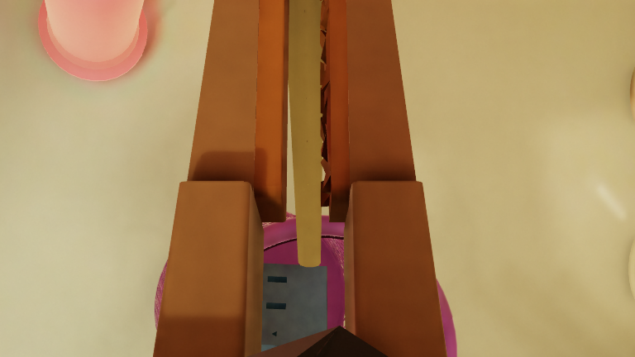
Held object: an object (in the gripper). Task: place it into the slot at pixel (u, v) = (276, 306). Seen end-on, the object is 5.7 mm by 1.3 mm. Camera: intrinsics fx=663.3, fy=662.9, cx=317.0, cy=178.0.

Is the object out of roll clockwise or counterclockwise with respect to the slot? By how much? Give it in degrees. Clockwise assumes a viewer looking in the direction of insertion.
1° clockwise
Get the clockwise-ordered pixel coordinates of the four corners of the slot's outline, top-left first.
(266, 302), (286, 303), (285, 309), (266, 308)
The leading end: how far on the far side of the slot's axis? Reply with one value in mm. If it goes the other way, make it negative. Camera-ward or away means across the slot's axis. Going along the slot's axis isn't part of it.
-10.6
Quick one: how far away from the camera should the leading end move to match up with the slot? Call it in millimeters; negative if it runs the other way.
10.6
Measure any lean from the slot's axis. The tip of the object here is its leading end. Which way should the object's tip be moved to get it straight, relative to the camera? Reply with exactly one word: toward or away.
toward
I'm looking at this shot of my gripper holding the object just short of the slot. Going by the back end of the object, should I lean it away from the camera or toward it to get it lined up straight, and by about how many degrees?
Away from the camera, 4°
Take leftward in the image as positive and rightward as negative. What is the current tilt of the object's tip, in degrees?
-5°
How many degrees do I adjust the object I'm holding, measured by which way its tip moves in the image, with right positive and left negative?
-5°
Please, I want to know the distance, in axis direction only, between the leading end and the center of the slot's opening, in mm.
53.1
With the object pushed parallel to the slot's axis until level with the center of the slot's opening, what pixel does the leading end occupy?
(295, 339)
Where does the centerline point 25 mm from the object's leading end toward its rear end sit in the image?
(308, 220)
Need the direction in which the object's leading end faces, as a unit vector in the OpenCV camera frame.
[0.00, 0.52, 0.86]
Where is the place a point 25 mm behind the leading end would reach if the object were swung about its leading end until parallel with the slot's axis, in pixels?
(318, 214)
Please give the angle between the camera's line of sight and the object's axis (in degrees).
24
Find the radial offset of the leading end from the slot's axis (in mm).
13.2
